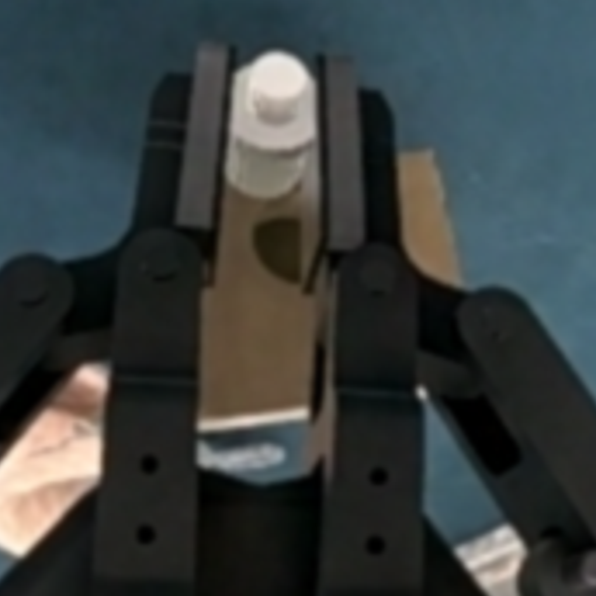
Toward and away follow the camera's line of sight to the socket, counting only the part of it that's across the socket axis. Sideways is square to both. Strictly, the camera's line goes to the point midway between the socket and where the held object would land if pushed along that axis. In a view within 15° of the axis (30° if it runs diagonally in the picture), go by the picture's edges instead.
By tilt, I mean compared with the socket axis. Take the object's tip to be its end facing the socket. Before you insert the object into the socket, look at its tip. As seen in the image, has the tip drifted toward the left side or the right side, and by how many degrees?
The right side, 8 degrees
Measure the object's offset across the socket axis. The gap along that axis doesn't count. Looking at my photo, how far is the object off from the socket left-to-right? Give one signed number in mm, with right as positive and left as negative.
-13.0 mm
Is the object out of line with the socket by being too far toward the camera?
No
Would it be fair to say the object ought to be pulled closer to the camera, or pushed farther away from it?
pulled
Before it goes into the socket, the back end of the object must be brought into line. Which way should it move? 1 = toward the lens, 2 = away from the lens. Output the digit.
1
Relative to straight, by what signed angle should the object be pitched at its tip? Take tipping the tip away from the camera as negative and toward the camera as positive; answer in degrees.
-7°
